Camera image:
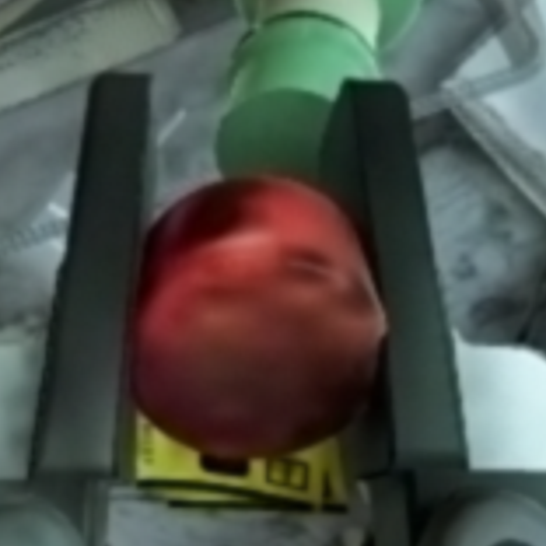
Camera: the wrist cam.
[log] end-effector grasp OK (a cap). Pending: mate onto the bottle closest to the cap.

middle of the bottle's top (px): (290, 158)
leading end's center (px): (250, 270)
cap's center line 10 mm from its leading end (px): (253, 344)
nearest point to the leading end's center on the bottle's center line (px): (268, 283)
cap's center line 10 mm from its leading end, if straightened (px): (233, 344)
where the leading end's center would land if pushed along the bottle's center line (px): (277, 148)

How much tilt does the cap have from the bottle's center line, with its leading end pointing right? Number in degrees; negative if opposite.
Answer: -10

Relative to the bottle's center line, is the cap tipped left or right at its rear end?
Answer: right
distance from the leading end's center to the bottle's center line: 2.4 mm
